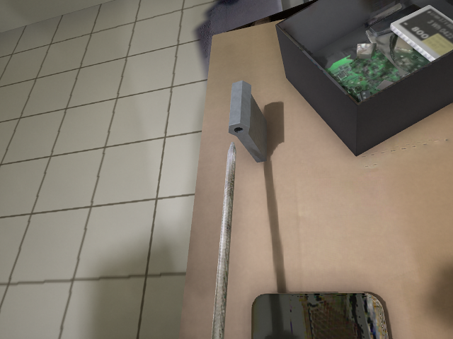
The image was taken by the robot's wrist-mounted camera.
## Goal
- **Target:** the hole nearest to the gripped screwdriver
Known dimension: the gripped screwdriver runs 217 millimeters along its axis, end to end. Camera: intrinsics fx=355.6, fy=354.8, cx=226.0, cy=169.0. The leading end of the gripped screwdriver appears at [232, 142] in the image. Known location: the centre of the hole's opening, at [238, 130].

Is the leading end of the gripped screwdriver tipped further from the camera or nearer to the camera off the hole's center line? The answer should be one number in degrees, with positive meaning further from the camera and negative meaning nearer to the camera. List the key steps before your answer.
If it were straight, the gripped screwdriver would be seen about 55° from end-on
It's seen about 46° from end-on
Its rear end leans 55 - 46 = 9° nearer to the camera, so its leading end points further from the camera
Answer: 9
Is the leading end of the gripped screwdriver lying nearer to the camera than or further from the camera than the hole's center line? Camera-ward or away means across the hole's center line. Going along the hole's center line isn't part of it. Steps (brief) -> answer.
Leading end at [232, 142], hole at [238, 130]
Gap along the axis ≈ 7.3 mm
Pushed straight in, it lands at [233, 133]
Its miss has a component of 3.8 px further from the camera
Scale that way ≈ 0.91 px/mm
Offset = 3.8 / 0.91 = 4.2 mm
Answer: Further
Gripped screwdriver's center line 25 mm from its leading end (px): [230, 172]
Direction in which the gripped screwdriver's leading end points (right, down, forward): [0.06, -0.77, 0.64]
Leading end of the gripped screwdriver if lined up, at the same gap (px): [238, 139]
